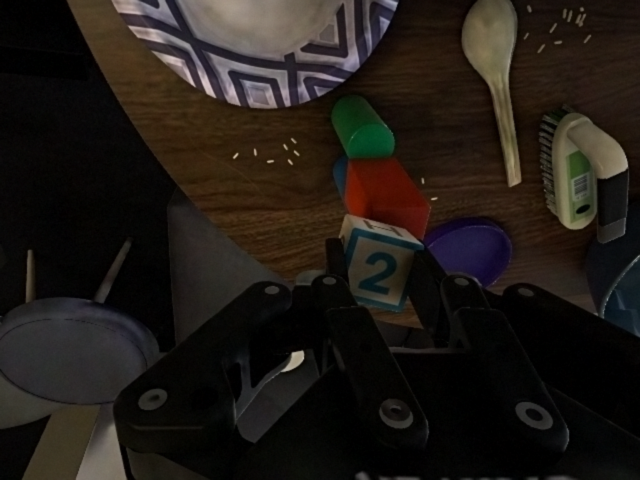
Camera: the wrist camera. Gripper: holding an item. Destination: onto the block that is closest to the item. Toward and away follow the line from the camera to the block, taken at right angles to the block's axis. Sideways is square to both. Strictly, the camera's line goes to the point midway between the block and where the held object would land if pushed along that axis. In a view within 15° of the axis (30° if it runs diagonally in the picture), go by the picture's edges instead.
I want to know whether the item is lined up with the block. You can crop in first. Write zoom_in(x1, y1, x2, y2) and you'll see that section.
zoom_in(230, 150, 440, 360)
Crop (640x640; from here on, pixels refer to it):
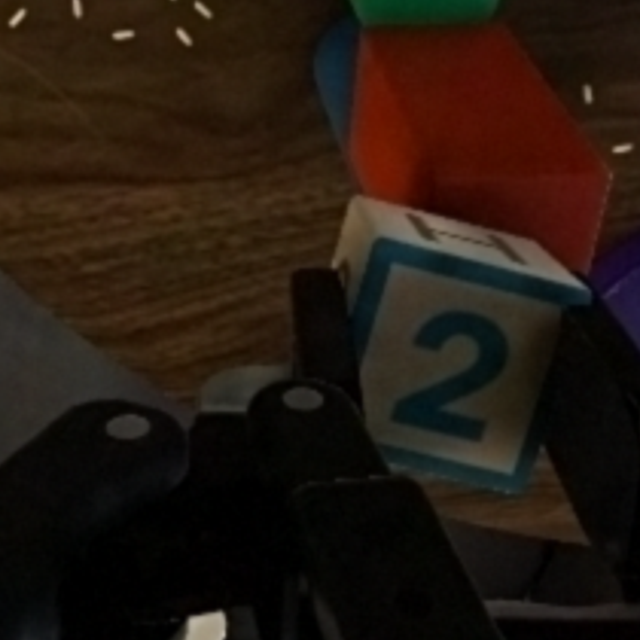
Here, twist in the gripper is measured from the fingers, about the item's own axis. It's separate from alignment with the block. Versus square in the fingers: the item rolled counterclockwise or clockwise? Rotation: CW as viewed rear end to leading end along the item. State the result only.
clockwise
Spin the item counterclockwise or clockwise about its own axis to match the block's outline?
counterclockwise
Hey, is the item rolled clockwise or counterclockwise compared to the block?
clockwise
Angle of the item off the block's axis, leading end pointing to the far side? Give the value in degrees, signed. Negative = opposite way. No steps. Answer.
21.8
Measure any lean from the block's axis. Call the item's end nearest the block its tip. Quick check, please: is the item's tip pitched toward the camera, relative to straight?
No
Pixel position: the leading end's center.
(417, 307)
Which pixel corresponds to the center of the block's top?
(511, 253)
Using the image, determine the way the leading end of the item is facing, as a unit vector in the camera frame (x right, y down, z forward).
[-0.04, -0.25, 0.97]
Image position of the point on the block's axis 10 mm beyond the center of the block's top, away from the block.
(530, 289)
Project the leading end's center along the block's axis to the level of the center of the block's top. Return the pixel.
(405, 277)
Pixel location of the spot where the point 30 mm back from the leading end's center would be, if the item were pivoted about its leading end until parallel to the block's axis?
(468, 439)
